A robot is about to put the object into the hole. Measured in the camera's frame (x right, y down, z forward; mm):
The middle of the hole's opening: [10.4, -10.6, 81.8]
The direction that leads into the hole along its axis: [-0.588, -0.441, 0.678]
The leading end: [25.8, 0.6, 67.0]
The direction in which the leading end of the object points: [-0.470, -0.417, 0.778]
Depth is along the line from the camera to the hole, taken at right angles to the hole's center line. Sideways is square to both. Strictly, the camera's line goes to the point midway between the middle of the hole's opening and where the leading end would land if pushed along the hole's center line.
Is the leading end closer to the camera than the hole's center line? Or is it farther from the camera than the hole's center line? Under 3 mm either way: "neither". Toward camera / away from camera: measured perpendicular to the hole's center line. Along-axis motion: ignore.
neither
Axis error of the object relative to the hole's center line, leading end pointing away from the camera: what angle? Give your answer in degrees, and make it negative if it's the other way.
9
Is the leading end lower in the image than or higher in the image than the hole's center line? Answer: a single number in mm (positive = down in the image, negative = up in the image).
0
